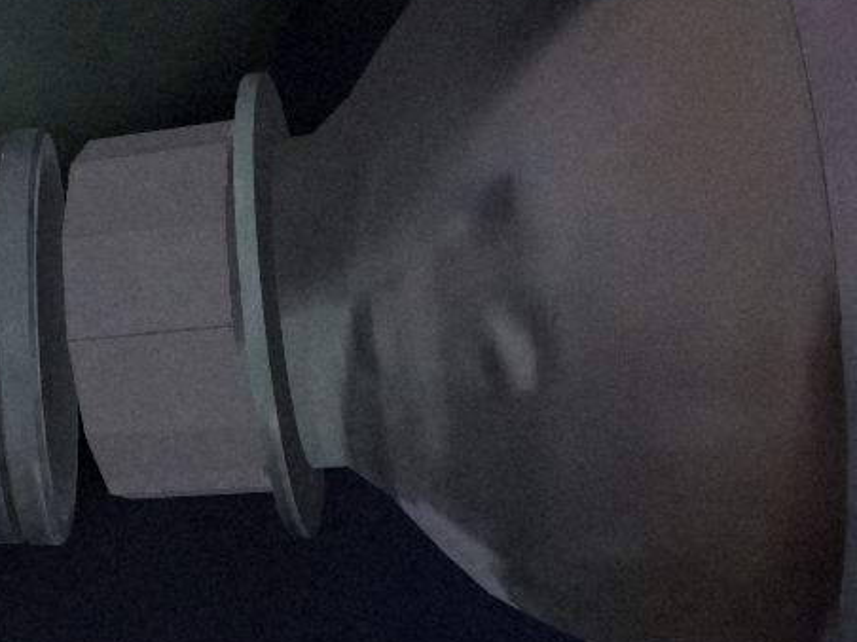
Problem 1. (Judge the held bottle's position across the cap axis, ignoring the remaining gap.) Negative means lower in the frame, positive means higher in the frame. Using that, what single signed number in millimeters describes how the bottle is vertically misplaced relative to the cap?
+1 mm
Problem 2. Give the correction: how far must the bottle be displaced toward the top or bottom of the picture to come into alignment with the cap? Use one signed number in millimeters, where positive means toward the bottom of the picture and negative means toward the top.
+1 mm
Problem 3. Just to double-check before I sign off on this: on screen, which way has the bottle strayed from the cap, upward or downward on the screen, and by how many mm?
Upward, 1 mm
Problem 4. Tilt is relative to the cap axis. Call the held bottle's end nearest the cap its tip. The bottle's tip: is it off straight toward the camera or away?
Away, by 9°.
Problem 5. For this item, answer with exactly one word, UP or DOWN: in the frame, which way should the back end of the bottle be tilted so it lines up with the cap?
DOWN
